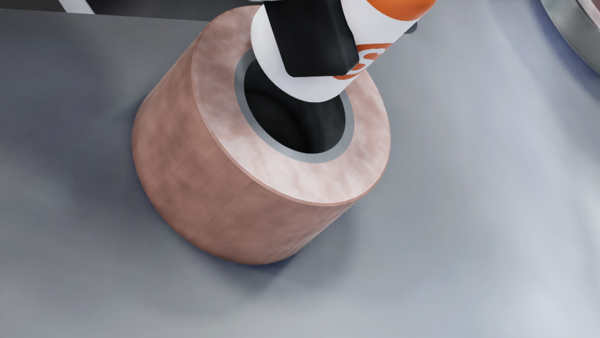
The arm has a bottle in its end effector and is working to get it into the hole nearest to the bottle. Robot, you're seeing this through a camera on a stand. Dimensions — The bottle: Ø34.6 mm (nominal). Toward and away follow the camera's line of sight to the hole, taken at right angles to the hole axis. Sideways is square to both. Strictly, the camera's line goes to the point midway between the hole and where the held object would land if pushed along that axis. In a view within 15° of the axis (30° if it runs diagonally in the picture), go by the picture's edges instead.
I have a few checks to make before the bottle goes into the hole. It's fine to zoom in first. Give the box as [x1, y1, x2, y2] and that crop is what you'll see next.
[150, 0, 430, 280]
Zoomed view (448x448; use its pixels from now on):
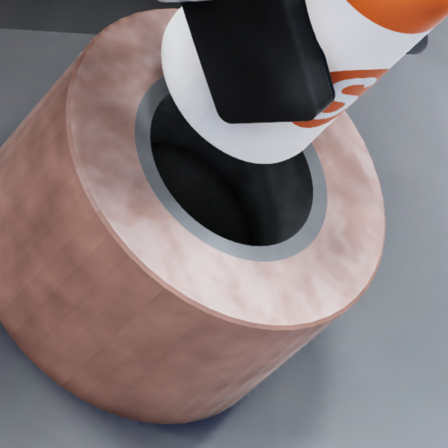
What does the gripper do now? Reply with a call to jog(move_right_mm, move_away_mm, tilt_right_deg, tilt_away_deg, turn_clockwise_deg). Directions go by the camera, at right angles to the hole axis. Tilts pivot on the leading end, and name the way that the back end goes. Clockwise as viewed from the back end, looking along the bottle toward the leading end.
jog(9.9, -7.1, -4, 2, 0)
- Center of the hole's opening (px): [233, 162]
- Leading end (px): [236, 84]
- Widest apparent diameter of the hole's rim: 190 px
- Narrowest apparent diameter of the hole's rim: 131 px
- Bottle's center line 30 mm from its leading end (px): [329, 4]
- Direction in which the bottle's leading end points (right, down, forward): [-0.55, 0.40, 0.73]
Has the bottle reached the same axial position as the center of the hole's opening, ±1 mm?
No
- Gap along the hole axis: 8 mm
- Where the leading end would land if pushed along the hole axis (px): [214, 106]
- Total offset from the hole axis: 12 mm
